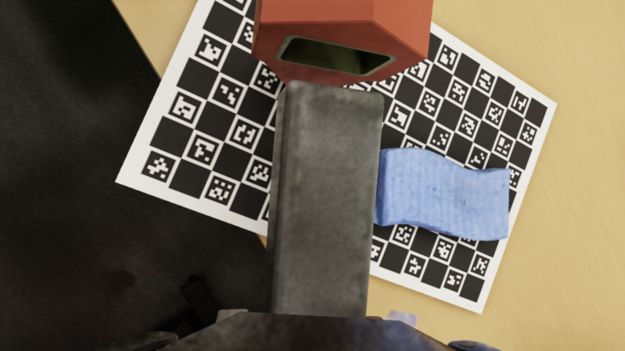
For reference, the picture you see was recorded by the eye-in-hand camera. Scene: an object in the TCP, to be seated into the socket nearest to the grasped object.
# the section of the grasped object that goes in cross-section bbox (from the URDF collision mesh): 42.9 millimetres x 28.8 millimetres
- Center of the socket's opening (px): [332, 58]
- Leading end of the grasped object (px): [329, 92]
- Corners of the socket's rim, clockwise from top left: [292, 36], [393, 57], [363, 75], [279, 59]
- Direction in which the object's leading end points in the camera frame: [0.09, -1.00, -0.01]
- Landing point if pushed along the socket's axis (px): [333, 54]
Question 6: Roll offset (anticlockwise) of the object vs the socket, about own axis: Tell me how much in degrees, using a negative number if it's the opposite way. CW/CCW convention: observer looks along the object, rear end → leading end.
2
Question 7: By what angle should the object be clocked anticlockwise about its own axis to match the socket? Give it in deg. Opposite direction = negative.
-2
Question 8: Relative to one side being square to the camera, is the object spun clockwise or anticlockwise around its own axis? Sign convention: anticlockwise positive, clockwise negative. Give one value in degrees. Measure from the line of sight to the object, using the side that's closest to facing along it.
-16
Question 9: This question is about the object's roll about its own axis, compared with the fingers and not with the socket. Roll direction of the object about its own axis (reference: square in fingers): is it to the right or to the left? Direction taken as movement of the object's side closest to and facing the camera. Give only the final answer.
Right
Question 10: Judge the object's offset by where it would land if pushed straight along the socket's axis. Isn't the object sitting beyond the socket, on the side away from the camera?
No
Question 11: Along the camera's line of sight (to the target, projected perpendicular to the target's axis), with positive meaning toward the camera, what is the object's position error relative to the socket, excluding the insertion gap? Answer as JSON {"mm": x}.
{"mm": 5}
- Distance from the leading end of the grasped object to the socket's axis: 5 mm
